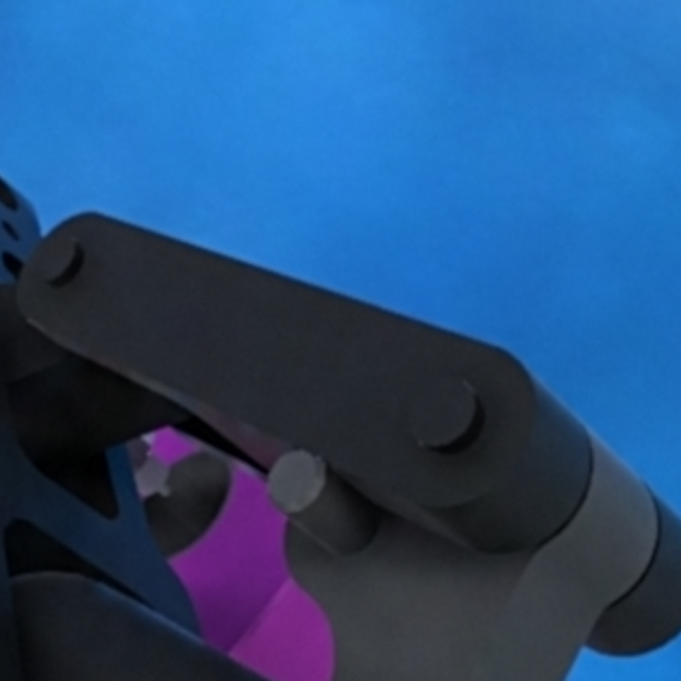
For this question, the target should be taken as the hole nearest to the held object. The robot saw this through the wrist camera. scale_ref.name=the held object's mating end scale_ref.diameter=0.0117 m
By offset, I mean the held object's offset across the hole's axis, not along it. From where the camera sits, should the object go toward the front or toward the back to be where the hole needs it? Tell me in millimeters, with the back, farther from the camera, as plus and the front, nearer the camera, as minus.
-2 mm
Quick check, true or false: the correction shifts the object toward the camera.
True
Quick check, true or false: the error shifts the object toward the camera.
False
